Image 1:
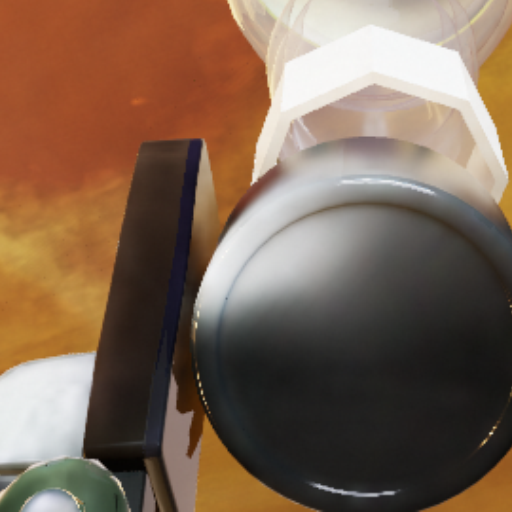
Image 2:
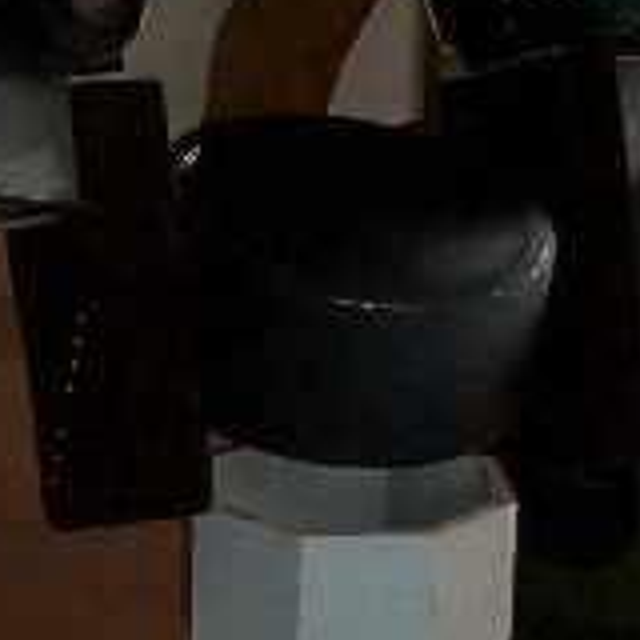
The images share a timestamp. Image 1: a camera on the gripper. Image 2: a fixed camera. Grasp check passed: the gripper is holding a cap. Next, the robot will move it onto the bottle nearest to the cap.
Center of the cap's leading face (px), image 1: (367, 286)
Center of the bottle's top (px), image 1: (378, 189)
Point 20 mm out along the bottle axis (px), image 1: (383, 290)
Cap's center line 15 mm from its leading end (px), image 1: (368, 341)
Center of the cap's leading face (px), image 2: (328, 371)
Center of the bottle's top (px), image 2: (351, 480)
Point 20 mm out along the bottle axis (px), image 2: (360, 263)
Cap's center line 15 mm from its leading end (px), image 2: (353, 224)
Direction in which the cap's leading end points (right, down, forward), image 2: [-0.25, 0.84, 0.48]
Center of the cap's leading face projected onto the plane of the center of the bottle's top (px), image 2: (325, 451)
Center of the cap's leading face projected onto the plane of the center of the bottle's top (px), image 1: (366, 248)
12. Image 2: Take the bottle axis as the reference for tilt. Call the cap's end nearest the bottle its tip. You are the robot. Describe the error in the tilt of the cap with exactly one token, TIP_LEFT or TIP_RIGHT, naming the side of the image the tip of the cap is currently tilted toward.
TIP_LEFT
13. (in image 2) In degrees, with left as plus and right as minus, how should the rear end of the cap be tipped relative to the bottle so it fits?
+6°
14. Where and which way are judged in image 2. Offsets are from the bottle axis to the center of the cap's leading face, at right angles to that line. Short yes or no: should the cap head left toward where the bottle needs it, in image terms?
No
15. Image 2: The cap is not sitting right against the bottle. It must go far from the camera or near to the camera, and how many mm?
Near to the camera, by 8 mm.
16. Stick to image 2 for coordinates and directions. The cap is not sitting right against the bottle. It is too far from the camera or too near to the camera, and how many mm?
Too far from the camera, by 8 mm.
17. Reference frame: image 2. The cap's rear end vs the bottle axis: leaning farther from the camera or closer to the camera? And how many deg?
Closer, 12°
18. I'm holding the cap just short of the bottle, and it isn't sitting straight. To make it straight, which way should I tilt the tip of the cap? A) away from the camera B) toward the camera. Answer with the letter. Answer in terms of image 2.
B
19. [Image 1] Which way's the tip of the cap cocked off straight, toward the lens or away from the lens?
Away
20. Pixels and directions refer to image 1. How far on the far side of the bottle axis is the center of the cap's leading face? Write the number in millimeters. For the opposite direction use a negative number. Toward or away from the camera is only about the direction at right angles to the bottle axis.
8
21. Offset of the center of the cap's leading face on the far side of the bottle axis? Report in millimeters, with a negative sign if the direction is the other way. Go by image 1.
8
